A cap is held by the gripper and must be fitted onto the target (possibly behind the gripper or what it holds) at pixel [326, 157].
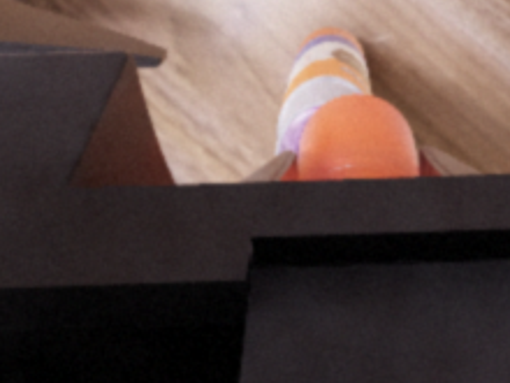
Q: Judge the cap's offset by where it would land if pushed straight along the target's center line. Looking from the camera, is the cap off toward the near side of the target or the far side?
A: Near side
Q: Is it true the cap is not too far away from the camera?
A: Yes
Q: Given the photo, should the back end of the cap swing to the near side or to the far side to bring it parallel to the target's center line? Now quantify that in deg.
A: near side, 12.8 degrees
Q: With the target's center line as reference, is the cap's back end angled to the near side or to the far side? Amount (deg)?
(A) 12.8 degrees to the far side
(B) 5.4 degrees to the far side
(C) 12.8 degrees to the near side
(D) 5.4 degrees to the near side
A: A
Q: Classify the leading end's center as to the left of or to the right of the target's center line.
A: right
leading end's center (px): (356, 151)
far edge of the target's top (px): (326, 216)
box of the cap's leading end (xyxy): [298, 93, 414, 210]
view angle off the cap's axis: 30.8 degrees
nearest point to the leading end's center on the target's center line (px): (325, 165)
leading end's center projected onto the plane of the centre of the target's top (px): (356, 144)
